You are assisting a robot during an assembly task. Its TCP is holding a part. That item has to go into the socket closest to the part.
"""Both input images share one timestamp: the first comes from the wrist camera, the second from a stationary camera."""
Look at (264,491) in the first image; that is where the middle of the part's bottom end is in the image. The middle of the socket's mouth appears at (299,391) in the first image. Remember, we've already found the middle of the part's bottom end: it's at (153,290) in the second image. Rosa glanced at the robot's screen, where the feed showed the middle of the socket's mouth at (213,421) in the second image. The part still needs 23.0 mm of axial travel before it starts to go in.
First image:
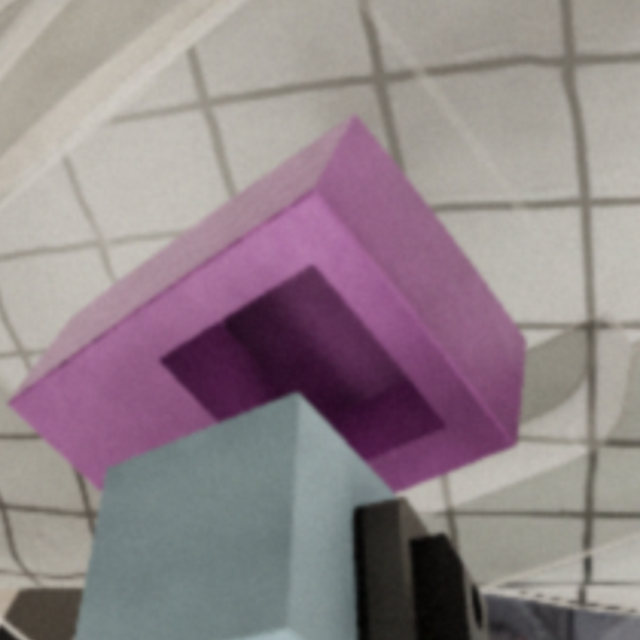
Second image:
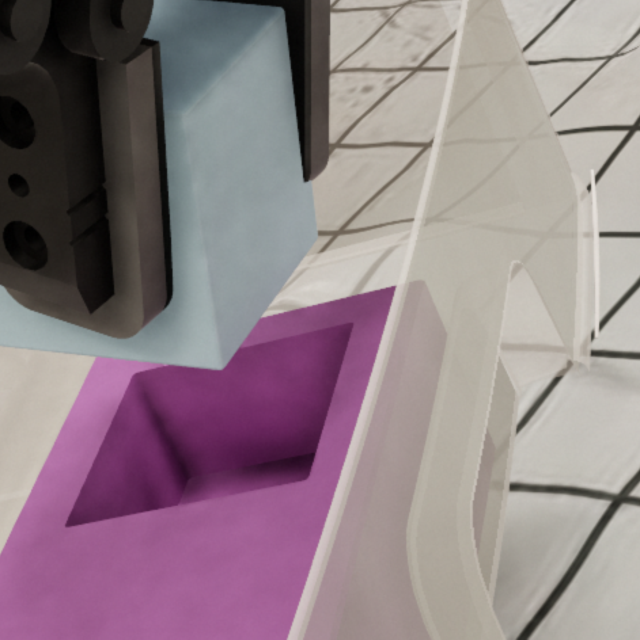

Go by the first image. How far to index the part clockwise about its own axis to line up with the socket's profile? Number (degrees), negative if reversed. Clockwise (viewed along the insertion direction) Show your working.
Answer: Across its leading end, its midline runs from (176,521) to (363,457)
Matched to the socket, that would run from (187,528) to (352,448)
So it's rolled about 9° clockwise
Final answer: -9
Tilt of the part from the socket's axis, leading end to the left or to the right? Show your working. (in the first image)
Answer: Leading end at (264,491)
20 mm back along its center line: (255,607)
If it were straight, that would be at (224,590)
The difference has a component of 35.5 px to the right
At about 7.08 px/mm, that's 35.5 / 7.08 = 5.0 mm
Its rear end leans asin(5.0 / 20) = 14° that way, so its leading end points to the left
Final answer: left
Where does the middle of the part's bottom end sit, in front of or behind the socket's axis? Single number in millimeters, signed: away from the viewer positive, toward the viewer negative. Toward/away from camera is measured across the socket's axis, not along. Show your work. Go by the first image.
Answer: The first image: leading end at (264,491), socket at (299,391)
The second image: leading end at (153,290), socket at (213,421)
Let g be the gap along the axis, d the offset away from the first image's camera, and s the offset to the right in the first image
s ≈ 0.7 mm
In the first image it looks 16.3 mm out along the axis: 0.66 g + 0.75 d = 16.3
In the second image it looks 19.3 mm out along the axis: 0.87 g - 0.49 d + 0.04 s = 19.3
Solving: g = 23.0 mm, d = 1.5 mm
Final answer: 1.5
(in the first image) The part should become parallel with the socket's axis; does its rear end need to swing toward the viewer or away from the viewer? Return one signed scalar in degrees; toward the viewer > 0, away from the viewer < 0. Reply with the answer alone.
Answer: 6
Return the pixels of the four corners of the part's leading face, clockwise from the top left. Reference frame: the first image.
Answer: (104,467), (298,389), (416,515), (238,567)
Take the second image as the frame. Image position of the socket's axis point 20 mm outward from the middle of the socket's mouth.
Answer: (154,307)
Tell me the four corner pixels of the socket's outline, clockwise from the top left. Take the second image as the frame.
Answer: (133,373), (354,321), (308,479), (63,528)
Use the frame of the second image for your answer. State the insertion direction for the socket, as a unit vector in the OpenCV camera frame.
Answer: [0.40, 0.80, 0.44]
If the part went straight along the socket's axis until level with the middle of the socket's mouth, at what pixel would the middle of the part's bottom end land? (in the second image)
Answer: (220,423)
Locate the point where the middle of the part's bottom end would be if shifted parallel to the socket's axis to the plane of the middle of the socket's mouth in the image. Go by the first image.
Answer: (300,399)
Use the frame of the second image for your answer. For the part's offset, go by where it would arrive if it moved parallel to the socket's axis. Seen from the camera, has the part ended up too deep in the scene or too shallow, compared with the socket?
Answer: Too shallow
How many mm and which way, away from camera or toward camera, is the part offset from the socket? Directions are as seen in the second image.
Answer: 1.5 mm toward the camera.
